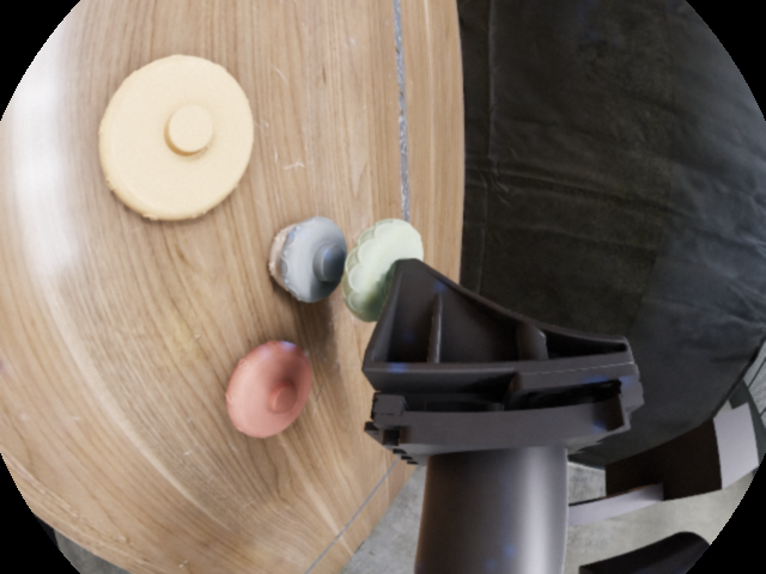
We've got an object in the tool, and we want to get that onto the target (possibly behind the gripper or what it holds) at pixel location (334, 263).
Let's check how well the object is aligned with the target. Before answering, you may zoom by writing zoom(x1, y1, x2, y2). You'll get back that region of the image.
zoom(280, 180, 420, 320)
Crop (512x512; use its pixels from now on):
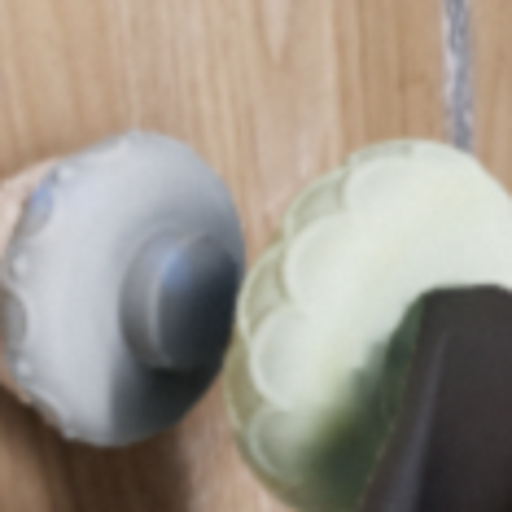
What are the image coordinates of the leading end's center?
[351, 318]
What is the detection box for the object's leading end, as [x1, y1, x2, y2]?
[217, 147, 457, 479]
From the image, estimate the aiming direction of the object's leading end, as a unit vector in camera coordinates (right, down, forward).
[-0.76, -0.37, 0.54]
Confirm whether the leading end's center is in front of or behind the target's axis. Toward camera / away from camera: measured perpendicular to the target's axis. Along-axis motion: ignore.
Behind
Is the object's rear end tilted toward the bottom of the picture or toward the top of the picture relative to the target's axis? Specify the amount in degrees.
Down, 10 degrees
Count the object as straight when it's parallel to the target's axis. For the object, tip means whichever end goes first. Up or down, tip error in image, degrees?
Up 10°
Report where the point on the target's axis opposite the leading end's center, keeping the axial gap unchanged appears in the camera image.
[331, 331]
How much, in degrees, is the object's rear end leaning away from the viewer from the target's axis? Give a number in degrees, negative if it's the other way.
-5
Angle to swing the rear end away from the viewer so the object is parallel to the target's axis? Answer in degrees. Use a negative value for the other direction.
5
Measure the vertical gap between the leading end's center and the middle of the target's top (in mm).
30 mm
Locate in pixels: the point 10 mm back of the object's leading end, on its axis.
[395, 338]
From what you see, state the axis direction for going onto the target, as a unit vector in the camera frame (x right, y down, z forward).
[-0.85, -0.20, 0.49]
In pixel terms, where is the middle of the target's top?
[200, 304]
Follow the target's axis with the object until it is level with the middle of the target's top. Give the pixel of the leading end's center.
[220, 292]
